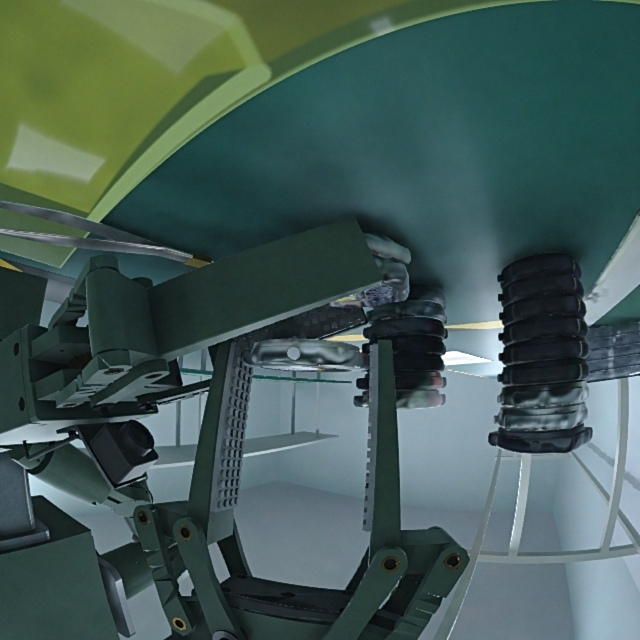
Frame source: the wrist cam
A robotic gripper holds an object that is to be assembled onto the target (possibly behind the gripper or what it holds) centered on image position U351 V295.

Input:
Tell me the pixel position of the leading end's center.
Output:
(306, 346)
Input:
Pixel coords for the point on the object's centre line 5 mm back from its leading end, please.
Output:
(306, 358)
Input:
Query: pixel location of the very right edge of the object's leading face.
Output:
(359, 347)
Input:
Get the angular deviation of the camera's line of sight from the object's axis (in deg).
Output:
83°
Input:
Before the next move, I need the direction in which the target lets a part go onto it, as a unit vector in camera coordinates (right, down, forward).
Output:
[0.02, -0.98, 0.21]
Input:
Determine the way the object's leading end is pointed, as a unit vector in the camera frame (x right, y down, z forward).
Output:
[0.03, -0.98, 0.21]
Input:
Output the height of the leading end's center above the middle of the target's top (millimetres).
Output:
20.4 mm
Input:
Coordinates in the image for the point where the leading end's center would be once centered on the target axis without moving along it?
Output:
(351, 345)
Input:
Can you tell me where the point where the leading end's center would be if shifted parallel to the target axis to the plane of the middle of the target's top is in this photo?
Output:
(308, 297)
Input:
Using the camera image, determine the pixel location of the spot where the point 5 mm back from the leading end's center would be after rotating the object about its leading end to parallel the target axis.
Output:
(306, 358)
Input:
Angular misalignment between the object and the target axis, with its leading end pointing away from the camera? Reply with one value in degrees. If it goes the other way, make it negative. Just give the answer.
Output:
0
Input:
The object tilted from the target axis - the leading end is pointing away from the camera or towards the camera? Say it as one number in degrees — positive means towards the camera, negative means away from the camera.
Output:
0
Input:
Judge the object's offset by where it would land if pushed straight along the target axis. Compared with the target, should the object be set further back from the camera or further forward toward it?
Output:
Further forward
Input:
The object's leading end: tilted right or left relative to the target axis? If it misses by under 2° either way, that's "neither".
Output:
neither
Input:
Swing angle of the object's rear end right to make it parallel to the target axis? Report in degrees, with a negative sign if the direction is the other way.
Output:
1
